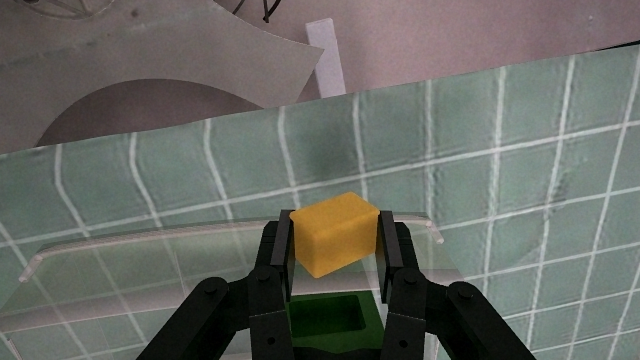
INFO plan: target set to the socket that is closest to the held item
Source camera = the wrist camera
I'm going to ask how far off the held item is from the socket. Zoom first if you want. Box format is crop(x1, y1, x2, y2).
crop(210, 160, 410, 360)
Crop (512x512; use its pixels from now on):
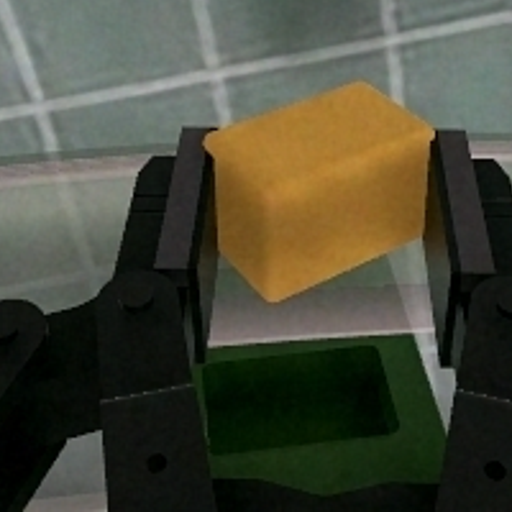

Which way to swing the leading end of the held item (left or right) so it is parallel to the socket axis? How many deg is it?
1 degree right

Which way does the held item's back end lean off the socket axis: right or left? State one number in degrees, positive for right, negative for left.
1

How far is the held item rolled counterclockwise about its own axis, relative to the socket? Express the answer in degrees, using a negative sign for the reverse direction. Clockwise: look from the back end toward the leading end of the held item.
26

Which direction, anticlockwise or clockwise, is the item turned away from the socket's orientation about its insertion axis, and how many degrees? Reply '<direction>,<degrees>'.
anticlockwise,26

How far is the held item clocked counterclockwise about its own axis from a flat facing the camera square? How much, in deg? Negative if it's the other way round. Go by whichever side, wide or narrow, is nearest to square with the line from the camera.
35

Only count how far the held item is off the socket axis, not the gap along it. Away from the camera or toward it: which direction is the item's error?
Away from the camera.

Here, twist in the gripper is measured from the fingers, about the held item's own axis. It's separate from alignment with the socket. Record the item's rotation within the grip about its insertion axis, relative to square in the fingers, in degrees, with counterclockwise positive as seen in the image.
+35°

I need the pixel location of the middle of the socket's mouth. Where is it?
(297,396)

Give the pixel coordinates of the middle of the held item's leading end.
(318,238)

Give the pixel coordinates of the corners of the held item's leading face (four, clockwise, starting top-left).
(205,241), (359,179), (431,236), (269,310)

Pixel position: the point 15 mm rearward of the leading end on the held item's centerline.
(319,171)

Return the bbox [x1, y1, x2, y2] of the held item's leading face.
[205, 179, 431, 310]

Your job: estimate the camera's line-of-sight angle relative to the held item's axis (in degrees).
52

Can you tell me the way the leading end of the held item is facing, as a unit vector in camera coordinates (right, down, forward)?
[0.01, 0.89, 0.46]

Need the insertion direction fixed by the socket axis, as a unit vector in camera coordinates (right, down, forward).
[0.03, 0.88, 0.47]

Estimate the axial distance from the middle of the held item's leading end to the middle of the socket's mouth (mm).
35.3

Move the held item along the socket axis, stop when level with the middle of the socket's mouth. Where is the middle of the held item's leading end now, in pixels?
(321,377)

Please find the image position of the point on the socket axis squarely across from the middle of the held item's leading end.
(292,257)
